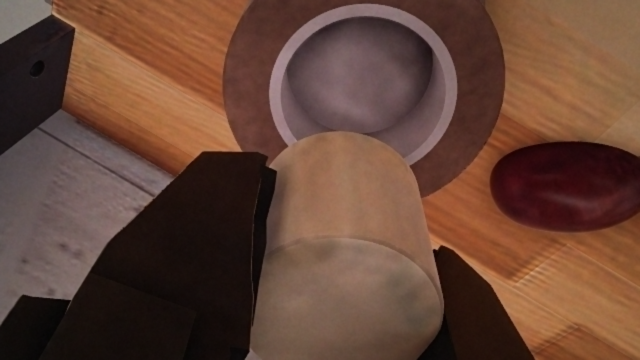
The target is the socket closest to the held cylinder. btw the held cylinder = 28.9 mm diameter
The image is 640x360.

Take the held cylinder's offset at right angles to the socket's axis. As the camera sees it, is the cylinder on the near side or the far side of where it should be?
the far side

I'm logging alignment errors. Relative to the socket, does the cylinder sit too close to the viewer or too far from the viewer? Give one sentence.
It sits too far from the viewer.

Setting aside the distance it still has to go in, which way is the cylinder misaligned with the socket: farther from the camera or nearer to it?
Farther

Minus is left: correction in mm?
5.8 mm
